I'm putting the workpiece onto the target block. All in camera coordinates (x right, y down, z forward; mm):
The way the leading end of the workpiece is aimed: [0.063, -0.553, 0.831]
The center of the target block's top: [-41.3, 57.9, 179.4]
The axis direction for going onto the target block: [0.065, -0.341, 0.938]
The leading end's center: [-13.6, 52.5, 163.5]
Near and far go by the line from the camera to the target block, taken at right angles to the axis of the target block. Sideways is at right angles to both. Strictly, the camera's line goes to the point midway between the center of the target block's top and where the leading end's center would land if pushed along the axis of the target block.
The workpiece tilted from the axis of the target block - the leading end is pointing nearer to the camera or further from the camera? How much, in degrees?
nearer, 13 deg
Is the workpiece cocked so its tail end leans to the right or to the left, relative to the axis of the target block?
right
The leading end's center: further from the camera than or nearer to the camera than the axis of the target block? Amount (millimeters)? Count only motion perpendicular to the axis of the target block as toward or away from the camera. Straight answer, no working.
nearer, 19.0 mm
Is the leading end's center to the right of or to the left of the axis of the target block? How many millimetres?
right, 23.8 mm
